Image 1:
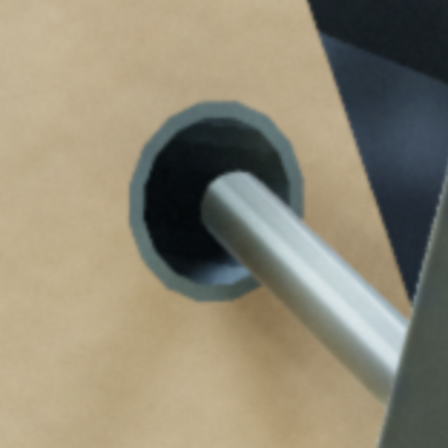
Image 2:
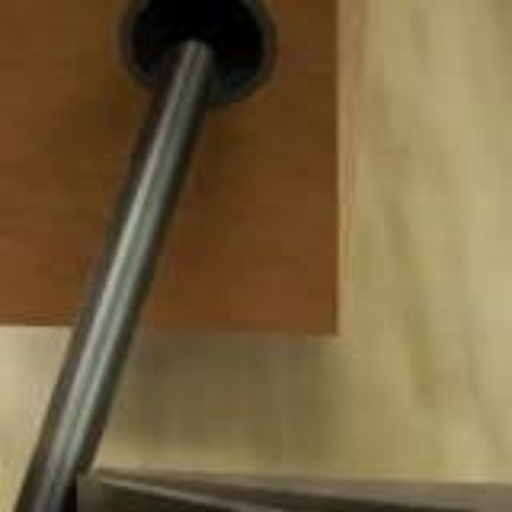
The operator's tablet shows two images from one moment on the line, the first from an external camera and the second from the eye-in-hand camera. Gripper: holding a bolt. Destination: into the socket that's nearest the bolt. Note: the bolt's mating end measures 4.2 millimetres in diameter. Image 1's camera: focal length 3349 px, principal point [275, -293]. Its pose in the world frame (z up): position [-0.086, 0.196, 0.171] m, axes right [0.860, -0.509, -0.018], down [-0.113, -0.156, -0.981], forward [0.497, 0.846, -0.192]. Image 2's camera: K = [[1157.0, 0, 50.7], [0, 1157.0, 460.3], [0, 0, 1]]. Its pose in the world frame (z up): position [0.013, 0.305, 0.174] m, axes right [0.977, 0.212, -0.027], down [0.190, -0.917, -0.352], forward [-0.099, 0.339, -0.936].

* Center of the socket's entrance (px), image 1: [217, 201]
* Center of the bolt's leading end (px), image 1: [225, 197]
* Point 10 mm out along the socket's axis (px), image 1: [299, 213]
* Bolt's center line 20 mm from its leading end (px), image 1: [373, 341]
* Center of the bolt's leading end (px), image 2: [195, 52]
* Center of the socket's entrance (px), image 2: [197, 45]
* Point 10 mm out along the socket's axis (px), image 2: [176, 133]
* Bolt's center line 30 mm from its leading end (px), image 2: [76, 415]
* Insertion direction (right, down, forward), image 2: [0.21, -0.82, 0.53]
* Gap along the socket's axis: 1.1 mm
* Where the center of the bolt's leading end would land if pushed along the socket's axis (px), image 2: [197, 42]
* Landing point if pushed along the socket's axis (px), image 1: [217, 196]
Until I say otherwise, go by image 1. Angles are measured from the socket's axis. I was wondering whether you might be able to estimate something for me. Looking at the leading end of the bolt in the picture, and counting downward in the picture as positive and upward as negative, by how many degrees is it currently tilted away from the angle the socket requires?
-19.4°
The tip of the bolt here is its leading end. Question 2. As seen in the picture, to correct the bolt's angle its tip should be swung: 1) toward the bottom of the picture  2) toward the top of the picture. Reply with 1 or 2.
1
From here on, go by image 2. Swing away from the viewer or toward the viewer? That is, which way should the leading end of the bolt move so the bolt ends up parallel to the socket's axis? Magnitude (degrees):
Away, 18.9 deg
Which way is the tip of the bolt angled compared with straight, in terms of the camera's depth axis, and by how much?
Toward the camera, 18.9°
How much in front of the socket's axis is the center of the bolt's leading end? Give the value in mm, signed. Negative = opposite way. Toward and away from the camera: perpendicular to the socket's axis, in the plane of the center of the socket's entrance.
+0.3
